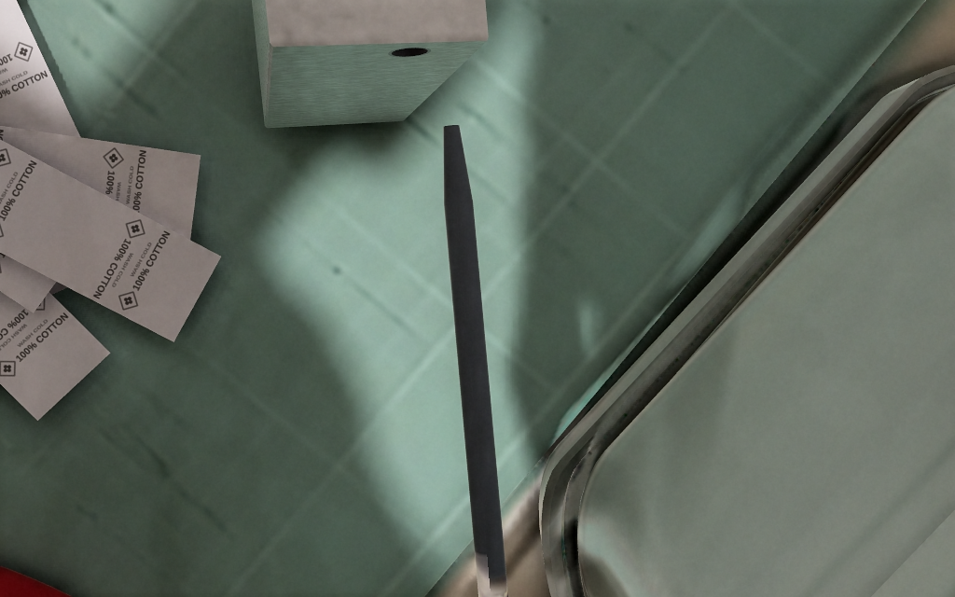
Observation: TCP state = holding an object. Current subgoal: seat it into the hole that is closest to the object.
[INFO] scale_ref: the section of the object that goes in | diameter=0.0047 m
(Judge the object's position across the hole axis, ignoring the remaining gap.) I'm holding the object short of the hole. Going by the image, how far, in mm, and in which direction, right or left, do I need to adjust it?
5.5 mm, left
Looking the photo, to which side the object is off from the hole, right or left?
Right
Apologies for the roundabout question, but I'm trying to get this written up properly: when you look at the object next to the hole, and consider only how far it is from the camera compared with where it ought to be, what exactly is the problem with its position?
It's too close to the camera
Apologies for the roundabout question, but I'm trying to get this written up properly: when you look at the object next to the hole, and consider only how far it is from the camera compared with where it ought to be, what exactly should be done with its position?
Move it farther from the camera
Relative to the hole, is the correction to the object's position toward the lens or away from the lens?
Away from the lens
